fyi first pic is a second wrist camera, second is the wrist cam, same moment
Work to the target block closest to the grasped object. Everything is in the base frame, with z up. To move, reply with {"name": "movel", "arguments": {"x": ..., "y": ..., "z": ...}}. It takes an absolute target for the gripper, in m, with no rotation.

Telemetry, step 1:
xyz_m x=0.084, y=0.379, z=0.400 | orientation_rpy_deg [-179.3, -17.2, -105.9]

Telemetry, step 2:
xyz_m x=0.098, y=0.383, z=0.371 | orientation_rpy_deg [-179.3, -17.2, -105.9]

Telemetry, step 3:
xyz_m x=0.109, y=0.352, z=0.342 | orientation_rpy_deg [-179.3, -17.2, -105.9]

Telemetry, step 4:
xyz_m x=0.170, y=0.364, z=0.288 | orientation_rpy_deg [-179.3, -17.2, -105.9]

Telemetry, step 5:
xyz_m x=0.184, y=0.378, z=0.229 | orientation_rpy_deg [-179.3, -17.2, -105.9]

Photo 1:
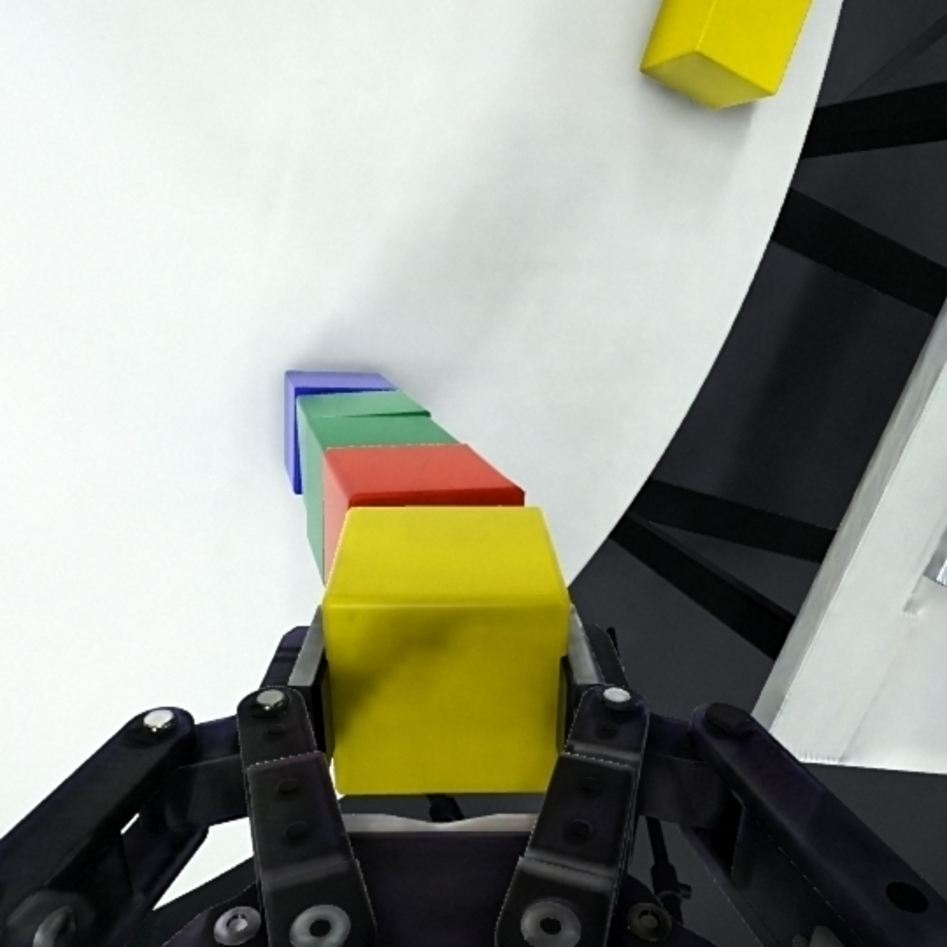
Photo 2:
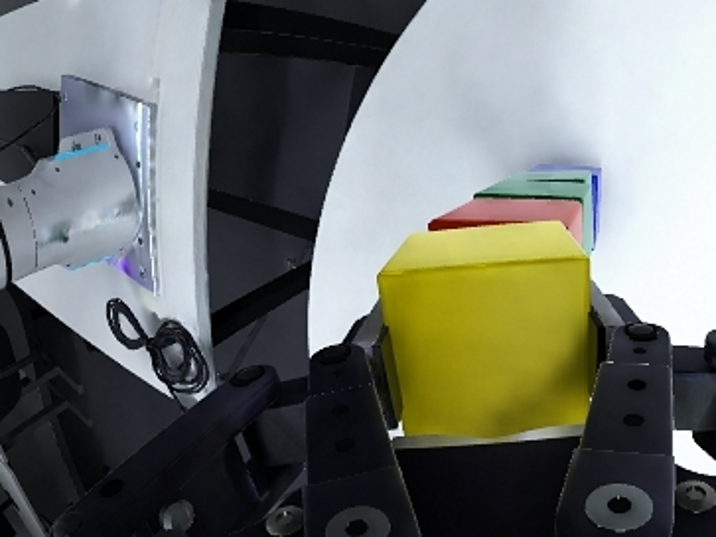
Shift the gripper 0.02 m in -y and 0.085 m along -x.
{"name": "movel", "arguments": {"x": 0.099, "y": 0.358, "z": 0.229}}
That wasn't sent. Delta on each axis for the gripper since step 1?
x=0.100, y=-0.001, z=-0.171
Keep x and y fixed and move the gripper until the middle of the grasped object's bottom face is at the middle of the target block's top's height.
{"name": "movel", "arguments": {"x": 0.184, "y": 0.378, "z": 0.220}}
